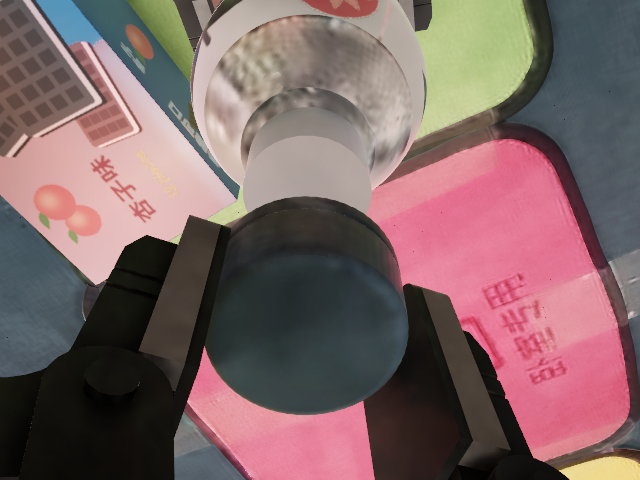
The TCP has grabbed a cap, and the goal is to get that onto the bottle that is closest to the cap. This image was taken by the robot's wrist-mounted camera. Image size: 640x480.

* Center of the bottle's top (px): (307, 195)
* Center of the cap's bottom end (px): (305, 278)
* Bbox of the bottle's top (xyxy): [242, 135, 371, 248]
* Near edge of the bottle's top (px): (307, 135)
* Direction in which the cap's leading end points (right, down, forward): [-0.02, -0.48, 0.87]
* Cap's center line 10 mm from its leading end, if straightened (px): (305, 316)
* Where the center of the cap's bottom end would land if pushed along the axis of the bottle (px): (306, 194)
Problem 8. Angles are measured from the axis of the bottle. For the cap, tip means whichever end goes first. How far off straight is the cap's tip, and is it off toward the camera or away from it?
4.0°, away from the camera
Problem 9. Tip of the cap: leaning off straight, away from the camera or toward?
Away
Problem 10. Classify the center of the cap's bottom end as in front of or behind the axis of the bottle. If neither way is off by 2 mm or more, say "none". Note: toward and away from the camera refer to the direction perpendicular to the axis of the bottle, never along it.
none
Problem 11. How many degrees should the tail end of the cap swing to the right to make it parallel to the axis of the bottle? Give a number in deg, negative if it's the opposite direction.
-0.5
